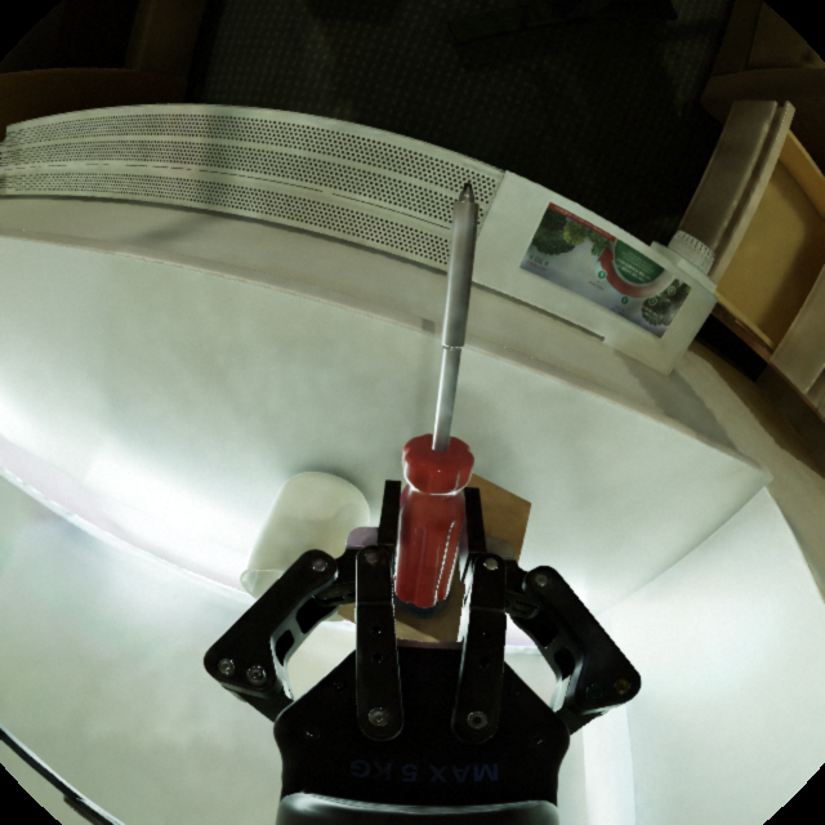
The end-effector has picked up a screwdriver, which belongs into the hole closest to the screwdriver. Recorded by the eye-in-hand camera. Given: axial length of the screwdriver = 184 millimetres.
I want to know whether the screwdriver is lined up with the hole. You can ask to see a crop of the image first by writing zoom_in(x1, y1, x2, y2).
zoom_in(330, 440, 560, 670)
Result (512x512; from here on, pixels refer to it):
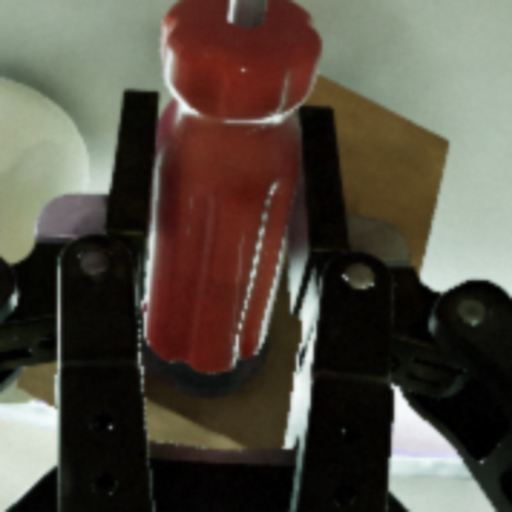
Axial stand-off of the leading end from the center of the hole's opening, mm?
4.0 mm
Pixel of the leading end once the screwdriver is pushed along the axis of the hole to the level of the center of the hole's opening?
(198, 336)
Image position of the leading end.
(203, 330)
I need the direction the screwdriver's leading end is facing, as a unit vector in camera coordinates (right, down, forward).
[-0.07, 0.90, 0.43]
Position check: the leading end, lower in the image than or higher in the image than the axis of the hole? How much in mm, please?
1.9 mm lower
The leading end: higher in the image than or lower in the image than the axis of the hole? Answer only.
Lower
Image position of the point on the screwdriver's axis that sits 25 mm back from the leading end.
(213, 261)
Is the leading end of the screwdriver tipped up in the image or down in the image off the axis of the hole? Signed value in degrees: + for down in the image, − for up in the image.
+14
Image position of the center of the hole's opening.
(199, 329)
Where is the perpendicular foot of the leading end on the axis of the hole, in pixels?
(204, 323)
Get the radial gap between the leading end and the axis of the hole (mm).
2.0
